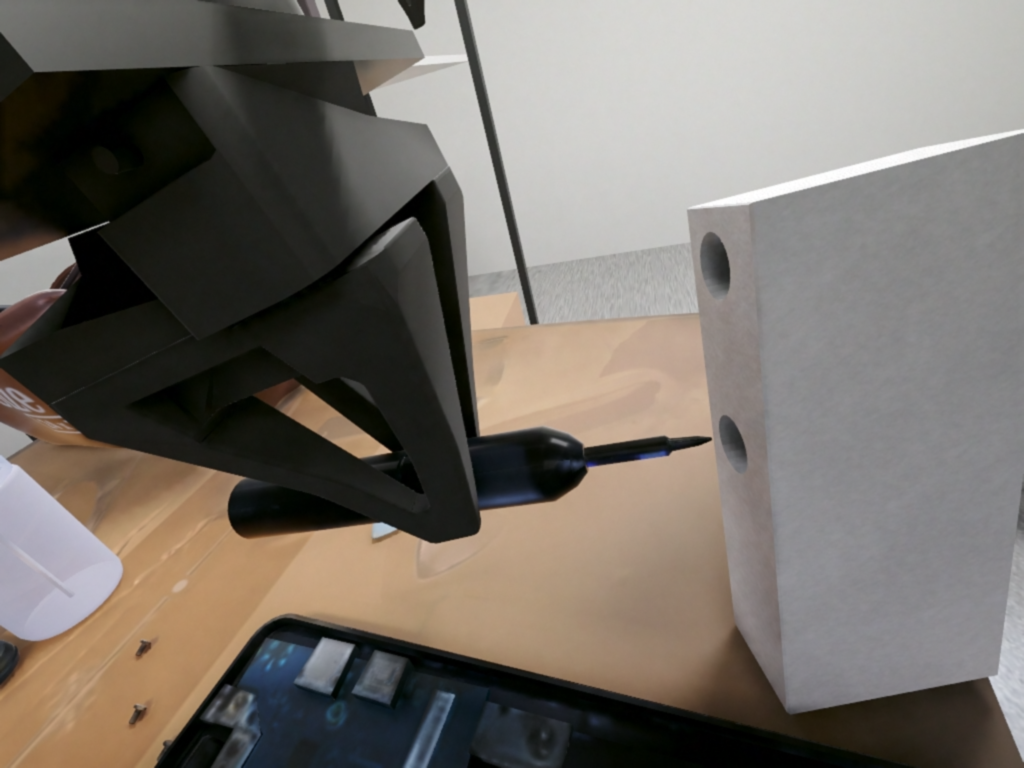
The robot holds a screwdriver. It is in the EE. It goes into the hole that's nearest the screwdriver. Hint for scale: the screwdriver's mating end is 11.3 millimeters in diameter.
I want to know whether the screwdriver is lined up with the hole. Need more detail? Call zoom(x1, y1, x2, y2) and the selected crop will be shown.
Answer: zoom(580, 300, 820, 540)
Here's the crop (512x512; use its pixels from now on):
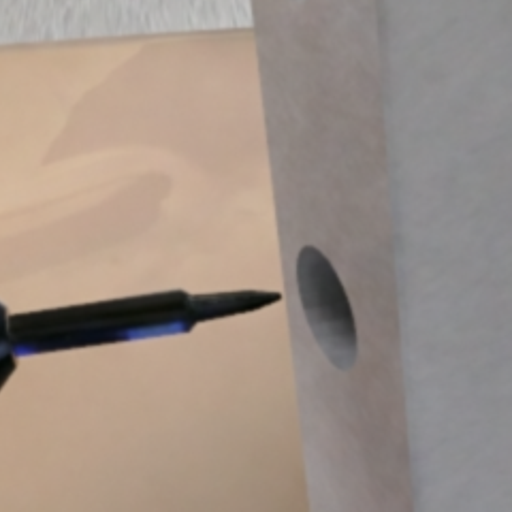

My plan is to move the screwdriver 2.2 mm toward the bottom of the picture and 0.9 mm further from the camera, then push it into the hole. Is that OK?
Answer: No. Tilt the screwdriver's rear end 5 degrees toward the bottom of the picture and 10 degrees nearer to the camera, pivoting on its leading end. Then make that move, and guide it straight in.
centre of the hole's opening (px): (325, 307)
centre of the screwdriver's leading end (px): (281, 296)
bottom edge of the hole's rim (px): (345, 371)
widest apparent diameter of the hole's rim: 132 px
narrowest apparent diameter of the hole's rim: 46 px
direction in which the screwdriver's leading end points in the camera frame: [0.95, -0.19, -0.25]
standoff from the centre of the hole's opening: 4.4 mm
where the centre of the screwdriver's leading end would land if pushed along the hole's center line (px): (321, 286)
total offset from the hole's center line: 2.4 mm
